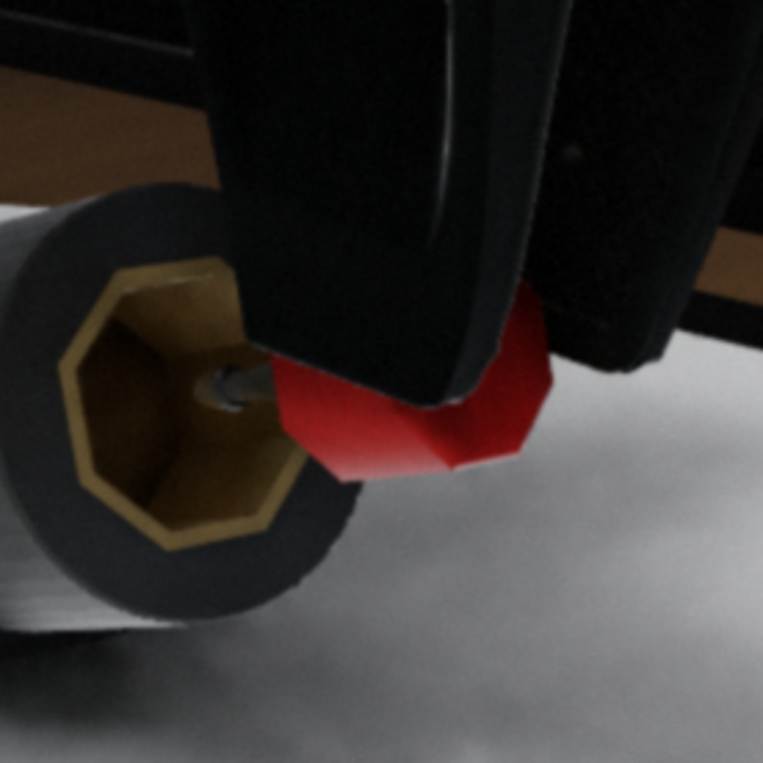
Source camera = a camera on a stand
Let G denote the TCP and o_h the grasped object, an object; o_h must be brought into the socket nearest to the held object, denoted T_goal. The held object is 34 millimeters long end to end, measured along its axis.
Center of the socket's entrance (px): (192, 402)
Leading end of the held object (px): (201, 391)
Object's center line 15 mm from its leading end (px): (314, 375)
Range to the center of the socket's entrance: 24.9 cm
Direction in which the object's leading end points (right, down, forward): [-0.72, 0.06, 0.69]
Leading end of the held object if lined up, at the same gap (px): (207, 400)
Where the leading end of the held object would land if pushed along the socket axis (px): (186, 394)
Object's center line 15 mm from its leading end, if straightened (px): (299, 376)
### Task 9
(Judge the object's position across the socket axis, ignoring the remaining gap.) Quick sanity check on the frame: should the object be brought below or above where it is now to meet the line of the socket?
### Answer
Below
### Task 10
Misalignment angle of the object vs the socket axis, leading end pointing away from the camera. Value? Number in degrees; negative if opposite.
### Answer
-6
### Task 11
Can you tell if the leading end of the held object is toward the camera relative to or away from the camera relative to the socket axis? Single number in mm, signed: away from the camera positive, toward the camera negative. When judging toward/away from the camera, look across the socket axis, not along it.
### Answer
-0.4
